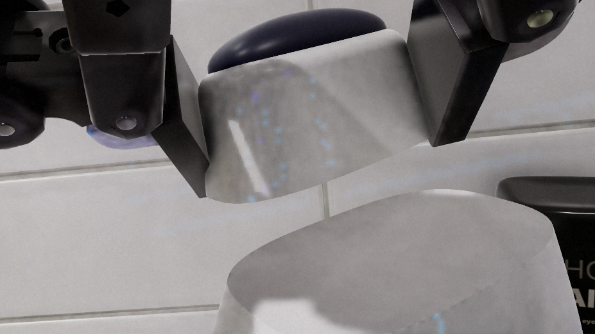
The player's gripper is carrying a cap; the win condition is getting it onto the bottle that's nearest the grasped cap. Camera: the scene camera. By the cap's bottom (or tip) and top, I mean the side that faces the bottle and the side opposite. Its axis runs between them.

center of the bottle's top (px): (395, 245)
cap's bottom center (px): (326, 158)
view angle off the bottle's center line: 63.4°
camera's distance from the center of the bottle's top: 9.0 cm
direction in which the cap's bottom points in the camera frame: [0.25, 0.97, 0.05]
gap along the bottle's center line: 7 mm
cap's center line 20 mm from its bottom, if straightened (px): (319, 74)
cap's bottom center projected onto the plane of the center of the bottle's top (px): (328, 186)
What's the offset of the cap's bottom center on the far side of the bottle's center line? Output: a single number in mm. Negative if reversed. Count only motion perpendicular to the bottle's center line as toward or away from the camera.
+29
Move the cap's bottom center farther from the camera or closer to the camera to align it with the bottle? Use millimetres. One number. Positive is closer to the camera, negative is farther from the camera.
+29
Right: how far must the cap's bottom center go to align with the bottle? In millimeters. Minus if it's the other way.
+12
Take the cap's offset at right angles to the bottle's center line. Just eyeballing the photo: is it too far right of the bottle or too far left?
It's too far left.
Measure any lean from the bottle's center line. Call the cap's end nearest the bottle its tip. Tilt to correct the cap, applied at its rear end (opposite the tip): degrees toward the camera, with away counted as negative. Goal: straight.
4.1°
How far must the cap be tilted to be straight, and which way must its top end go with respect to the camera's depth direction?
4.1 degrees, top end toward the camera
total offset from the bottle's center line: 32 mm
